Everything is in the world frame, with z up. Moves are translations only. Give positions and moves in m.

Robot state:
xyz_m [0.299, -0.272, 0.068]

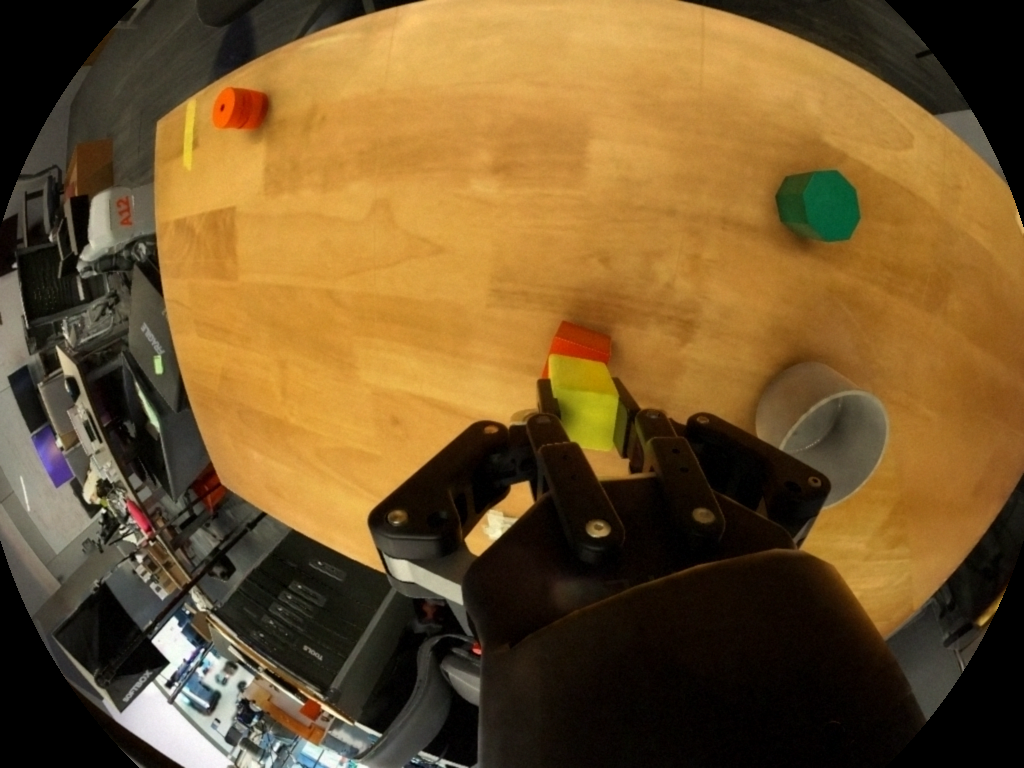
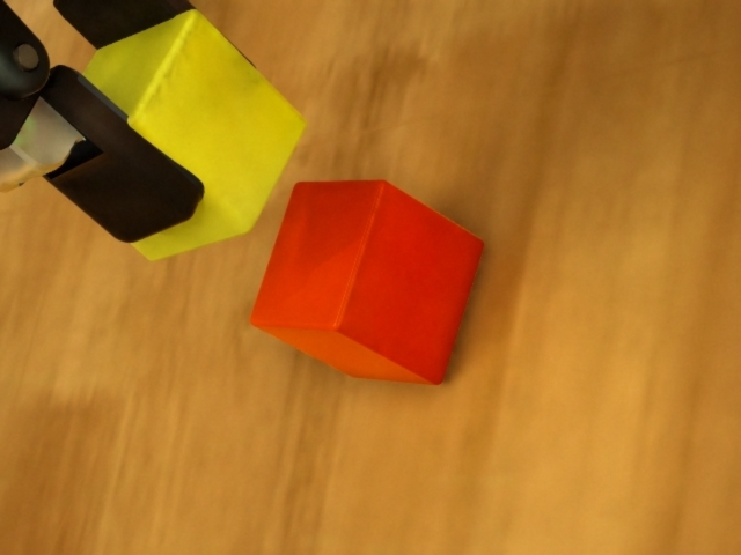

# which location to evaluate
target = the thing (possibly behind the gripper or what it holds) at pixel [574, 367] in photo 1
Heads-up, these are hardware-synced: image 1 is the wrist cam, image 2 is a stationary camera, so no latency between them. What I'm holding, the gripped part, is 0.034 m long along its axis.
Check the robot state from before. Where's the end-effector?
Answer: [0.299, -0.272, 0.068]
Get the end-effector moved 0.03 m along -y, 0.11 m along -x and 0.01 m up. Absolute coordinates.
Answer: [0.189, -0.302, 0.078]
